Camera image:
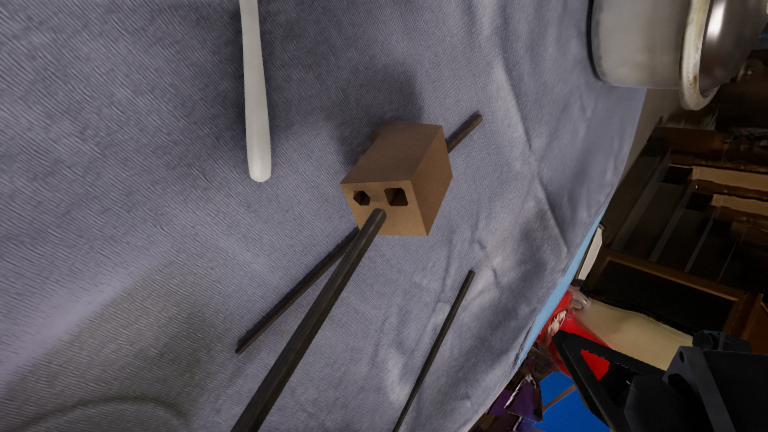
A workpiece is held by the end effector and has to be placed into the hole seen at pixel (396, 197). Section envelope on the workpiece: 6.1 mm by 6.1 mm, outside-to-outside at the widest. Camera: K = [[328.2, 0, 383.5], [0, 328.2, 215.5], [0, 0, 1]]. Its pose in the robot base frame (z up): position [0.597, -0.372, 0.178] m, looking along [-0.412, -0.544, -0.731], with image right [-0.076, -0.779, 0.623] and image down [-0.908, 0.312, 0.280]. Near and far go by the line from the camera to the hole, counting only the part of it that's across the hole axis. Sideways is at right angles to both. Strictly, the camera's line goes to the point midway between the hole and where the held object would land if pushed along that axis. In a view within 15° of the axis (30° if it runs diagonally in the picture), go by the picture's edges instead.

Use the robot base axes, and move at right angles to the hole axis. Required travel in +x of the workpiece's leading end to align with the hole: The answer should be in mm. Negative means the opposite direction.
4
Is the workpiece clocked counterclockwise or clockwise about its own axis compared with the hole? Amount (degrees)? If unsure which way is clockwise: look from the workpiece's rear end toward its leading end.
clockwise, 2°
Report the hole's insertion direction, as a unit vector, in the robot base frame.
[0.25, -0.86, -0.45]
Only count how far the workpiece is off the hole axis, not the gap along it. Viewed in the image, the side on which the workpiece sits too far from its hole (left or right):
Left
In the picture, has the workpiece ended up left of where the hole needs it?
Yes
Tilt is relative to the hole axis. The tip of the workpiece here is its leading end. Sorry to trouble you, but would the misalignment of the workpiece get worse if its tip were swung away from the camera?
No
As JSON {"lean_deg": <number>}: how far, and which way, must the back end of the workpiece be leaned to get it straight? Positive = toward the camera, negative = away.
{"lean_deg": 8}
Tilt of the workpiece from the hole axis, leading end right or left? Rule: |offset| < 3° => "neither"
neither
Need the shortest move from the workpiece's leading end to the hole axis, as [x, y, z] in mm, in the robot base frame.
[4.3, -1.8, 5.8]
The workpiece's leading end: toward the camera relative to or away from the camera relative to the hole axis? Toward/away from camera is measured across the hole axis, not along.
away
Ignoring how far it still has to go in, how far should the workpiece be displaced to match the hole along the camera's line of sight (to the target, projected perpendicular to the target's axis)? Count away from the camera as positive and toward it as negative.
-7 mm
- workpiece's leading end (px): (381, 211)
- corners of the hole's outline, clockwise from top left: (383, 188), (403, 187), (409, 206), (389, 206)
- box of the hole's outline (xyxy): [383, 187, 409, 206]
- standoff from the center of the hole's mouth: 6 mm
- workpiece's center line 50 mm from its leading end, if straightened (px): (332, 291)
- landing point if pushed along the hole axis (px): (386, 203)
